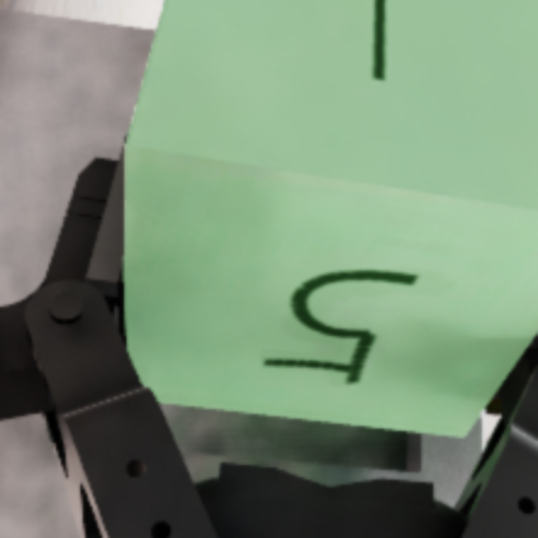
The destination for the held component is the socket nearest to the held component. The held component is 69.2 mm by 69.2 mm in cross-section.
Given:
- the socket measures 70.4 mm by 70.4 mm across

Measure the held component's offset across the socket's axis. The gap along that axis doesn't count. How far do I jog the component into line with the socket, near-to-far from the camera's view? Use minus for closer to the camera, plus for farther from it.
-3 mm
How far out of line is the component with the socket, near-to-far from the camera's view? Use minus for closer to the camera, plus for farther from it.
+3 mm
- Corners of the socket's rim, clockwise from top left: [149, 161], [425, 194], [421, 473], [95, 444]
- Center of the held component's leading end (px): [306, 281]
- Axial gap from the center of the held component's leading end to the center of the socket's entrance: 0.011 m
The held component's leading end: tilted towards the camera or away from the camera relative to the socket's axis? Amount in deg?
Towards, 14°
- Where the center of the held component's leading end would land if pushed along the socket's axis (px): [301, 298]
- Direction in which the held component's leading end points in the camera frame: [-0.20, 0.63, 0.75]
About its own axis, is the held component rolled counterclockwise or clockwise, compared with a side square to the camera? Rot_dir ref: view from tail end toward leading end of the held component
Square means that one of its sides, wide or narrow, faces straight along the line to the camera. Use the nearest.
Counterclockwise
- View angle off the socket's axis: 22°
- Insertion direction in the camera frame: [-0.13, 0.45, 0.89]
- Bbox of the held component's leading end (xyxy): [121, 150, 465, 439]
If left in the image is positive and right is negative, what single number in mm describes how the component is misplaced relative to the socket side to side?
-5 mm
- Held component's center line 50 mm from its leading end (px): [353, 118]
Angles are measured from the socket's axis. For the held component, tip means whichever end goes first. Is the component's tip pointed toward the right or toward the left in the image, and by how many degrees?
Toward the left, 2°
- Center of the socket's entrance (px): [276, 307]
